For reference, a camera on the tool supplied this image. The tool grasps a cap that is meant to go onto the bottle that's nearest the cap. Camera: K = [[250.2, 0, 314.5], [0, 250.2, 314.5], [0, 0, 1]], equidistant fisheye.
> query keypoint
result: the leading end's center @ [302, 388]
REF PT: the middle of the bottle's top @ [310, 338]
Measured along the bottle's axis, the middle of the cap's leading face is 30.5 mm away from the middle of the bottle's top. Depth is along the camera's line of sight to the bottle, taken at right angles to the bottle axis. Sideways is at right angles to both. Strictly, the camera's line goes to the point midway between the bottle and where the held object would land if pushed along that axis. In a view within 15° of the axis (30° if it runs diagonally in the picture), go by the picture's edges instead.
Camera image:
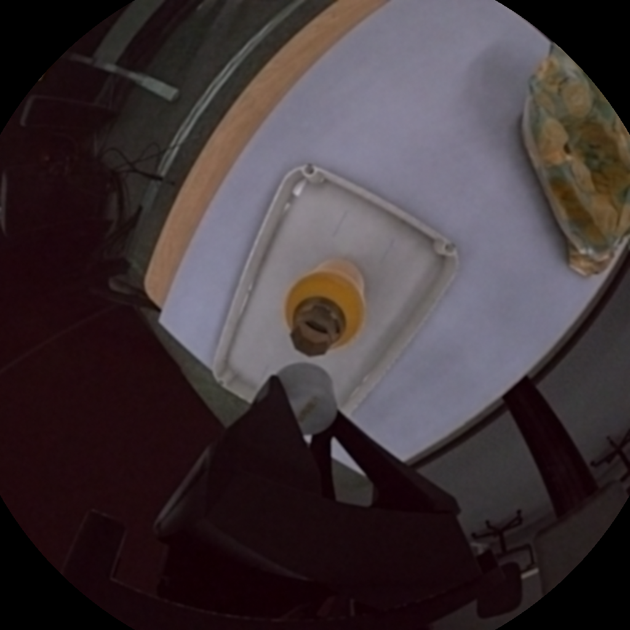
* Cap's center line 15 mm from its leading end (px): [303, 408]
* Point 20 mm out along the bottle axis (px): [302, 356]
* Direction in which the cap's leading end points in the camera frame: [-0.08, -0.34, 0.94]
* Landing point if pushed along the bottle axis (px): [314, 357]
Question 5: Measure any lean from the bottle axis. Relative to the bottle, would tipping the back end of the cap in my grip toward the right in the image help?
No
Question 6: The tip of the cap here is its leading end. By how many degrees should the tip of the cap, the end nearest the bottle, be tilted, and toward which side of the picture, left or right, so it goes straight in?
15° to the right
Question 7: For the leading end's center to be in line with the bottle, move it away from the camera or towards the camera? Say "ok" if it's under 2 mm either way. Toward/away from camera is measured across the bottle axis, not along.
Towards
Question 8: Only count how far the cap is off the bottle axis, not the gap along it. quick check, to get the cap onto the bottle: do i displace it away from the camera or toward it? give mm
toward the camera, 11 mm
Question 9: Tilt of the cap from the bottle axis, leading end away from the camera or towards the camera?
Away
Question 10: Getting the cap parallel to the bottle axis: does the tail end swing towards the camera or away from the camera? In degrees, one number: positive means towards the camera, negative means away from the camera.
-8
